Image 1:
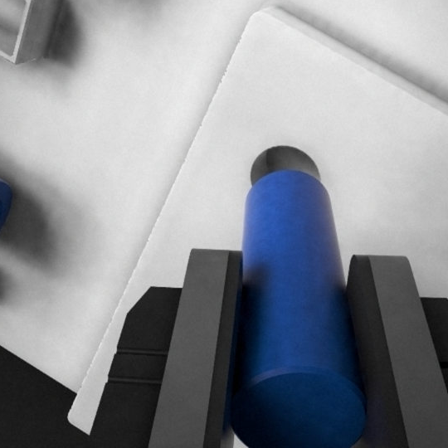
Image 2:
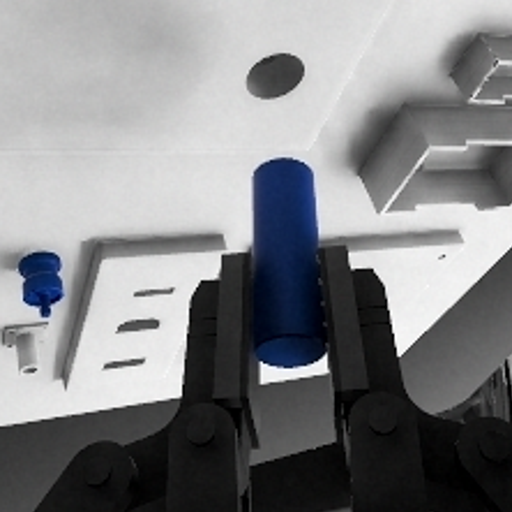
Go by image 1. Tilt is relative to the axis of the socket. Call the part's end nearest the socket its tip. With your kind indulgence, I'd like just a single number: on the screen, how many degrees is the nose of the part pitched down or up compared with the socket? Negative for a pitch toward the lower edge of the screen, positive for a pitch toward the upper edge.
+5°
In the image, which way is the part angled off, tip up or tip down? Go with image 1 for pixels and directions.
Tip up
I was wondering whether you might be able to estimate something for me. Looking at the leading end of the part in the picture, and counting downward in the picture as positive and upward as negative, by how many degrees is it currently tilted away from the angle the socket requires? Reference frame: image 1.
-5°
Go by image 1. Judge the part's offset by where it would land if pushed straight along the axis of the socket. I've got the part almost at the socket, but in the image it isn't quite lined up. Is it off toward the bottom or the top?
top
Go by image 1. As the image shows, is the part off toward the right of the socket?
Yes
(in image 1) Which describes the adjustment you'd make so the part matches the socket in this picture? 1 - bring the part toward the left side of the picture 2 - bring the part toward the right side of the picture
1
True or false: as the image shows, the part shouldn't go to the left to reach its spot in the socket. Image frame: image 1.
False
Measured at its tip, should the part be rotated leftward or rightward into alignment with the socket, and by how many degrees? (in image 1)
Rightward, 15°
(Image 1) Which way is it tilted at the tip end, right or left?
left
